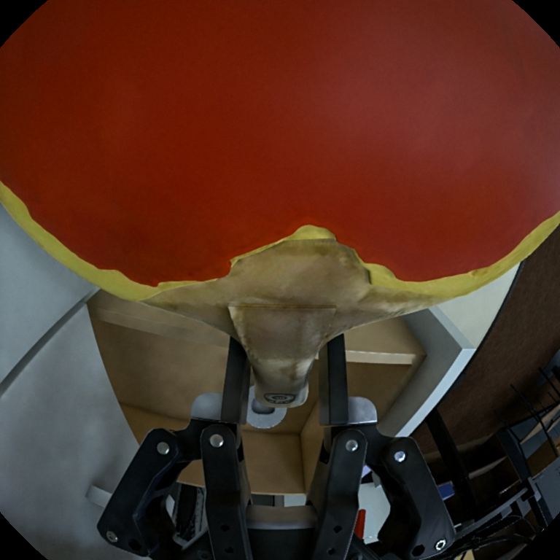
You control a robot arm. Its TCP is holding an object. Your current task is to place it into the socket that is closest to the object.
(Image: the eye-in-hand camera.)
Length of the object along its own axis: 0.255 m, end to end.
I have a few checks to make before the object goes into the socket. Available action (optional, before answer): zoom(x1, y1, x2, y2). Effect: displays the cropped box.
zoom(230, 290, 380, 440)
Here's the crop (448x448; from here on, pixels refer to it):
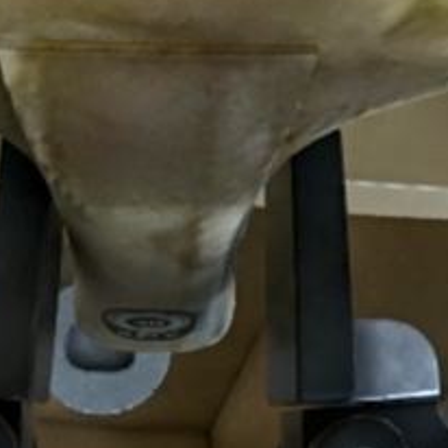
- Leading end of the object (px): [154, 296]
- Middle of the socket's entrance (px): [100, 346]
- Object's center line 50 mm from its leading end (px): [163, 217]
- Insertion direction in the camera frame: [-0.10, 0.50, 0.86]

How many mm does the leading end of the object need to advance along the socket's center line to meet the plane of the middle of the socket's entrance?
Unclear when looking along the axis: about 185 to 223 mm. A side view would help.
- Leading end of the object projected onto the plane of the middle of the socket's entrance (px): [106, 332]
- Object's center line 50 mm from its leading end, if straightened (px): [191, 266]

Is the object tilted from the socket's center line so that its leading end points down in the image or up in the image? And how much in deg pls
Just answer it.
Down, 9°

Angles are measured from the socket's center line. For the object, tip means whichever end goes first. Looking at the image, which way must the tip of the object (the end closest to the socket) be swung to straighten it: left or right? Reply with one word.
left

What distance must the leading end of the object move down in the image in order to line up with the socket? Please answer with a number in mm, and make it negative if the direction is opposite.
+6.7
